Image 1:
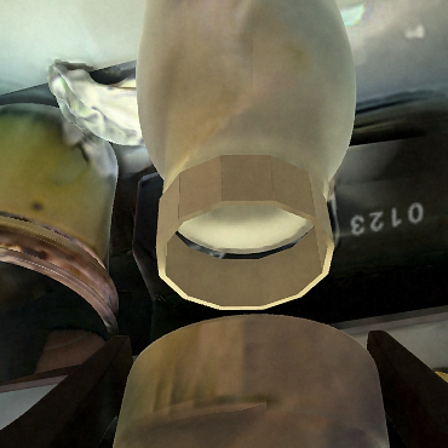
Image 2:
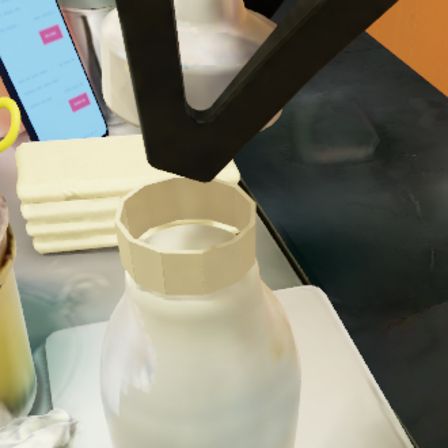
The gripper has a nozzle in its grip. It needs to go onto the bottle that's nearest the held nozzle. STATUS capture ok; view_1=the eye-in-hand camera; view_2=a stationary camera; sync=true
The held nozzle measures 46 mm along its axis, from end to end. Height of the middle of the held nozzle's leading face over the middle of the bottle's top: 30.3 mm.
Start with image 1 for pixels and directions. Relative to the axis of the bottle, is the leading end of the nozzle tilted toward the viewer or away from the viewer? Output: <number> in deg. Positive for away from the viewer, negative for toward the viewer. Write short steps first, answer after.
If it were straight, the nozzle would be seen about 63° from end-on
It's seen about 58° from end-on
Its rear end leans 63 - 58 = 5° toward the viewer, so its leading end points away from the viewer
Final answer: 5
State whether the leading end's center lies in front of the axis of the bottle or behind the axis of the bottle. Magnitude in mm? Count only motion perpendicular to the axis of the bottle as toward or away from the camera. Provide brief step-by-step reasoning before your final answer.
Image 1: leading end at [252, 381], bottle at [244, 261]
Image 2: leading end at [193, 102], bottle at [186, 211]
Let g be the gap along the axis, d the offset away from image 1's camera, and s the offset to the right in image 1
s ≈ 0.1 mm
In image 1 it looks 21.5 mm out along the axis: 0.79 g + 0.62 d = 21.5
In image 2 it looks 3.9 mm across the axis (right is positive): -1.0 d - 0.05 s = 3.9
Solving: g = 30.3 mm, d = -3.9 mm
Final answer: in front, 3.9 mm
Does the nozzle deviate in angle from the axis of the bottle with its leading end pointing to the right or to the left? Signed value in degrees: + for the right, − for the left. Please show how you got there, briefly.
Leading end at [252, 381]
10 mm back along its center line: [253, 434]
If it were straight, that would be at [255, 436]
The difference has a component of 1.2 px to the left
At about 5.98 px/mm, that's 1.2 / 5.98 = 0.2 mm
Its rear end leans asin(0.2 / 10) = 1° that way, so its leading end points to the right
Final answer: 1
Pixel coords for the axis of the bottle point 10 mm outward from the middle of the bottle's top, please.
[247, 299]
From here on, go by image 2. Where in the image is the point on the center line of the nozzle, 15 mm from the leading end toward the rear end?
[195, 36]
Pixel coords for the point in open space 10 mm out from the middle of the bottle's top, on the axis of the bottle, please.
[183, 178]
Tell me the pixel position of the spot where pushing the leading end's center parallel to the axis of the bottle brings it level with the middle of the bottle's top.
[200, 211]
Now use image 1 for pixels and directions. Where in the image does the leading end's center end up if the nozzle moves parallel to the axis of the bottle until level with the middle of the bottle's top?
[244, 249]
